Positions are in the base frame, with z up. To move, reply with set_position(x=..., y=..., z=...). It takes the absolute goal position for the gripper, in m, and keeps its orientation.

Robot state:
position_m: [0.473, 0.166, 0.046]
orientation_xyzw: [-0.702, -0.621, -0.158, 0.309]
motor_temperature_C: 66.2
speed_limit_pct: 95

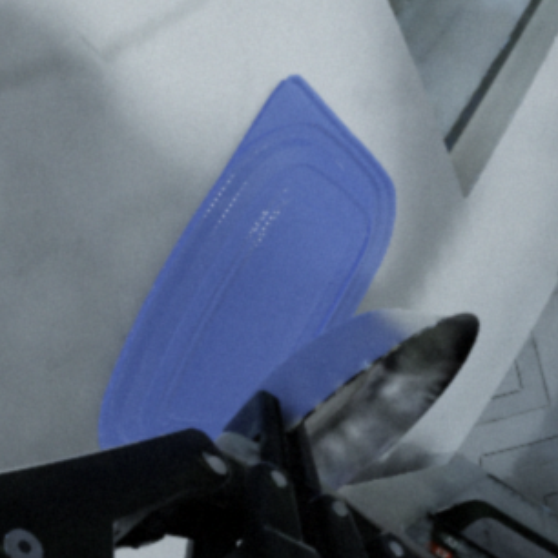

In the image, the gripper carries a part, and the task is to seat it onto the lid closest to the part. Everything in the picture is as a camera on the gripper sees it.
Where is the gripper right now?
[0.473, 0.166, 0.046]
